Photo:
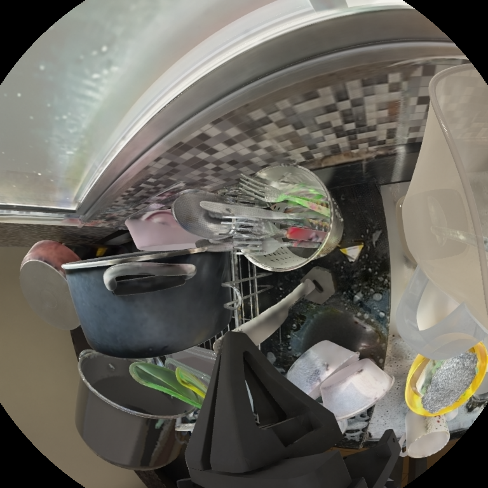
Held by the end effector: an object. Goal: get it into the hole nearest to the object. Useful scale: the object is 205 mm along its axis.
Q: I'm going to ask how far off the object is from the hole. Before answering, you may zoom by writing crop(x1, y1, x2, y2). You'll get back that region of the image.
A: crop(270, 240, 370, 340)
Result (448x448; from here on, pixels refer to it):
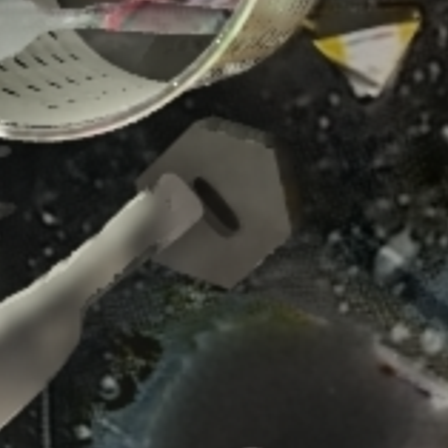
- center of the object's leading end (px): [187, 190]
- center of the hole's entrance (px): [212, 207]
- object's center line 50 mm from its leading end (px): [145, 228]
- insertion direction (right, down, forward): [0.56, 0.02, 0.83]
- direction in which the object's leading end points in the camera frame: [0.53, -0.03, 0.85]
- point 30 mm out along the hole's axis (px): [189, 225]
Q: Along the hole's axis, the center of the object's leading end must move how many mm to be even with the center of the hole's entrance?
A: Can't tell exactly from this far: about 0 to 20 mm. A closer look would help.
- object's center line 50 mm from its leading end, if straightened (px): [140, 220]
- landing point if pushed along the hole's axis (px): [196, 185]
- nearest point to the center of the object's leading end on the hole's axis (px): [204, 213]
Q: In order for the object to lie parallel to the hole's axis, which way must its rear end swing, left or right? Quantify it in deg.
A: left, 2°
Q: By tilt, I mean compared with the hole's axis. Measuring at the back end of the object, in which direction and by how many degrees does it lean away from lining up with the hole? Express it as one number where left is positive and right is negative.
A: -2°
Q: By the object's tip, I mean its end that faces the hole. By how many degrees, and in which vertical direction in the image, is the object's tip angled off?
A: 3° up
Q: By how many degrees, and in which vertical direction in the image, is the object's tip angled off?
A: 3° up
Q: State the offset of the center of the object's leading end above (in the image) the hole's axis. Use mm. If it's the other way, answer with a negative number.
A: 7
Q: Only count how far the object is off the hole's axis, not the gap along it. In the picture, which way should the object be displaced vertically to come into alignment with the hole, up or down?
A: Down
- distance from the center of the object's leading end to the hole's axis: 9 mm
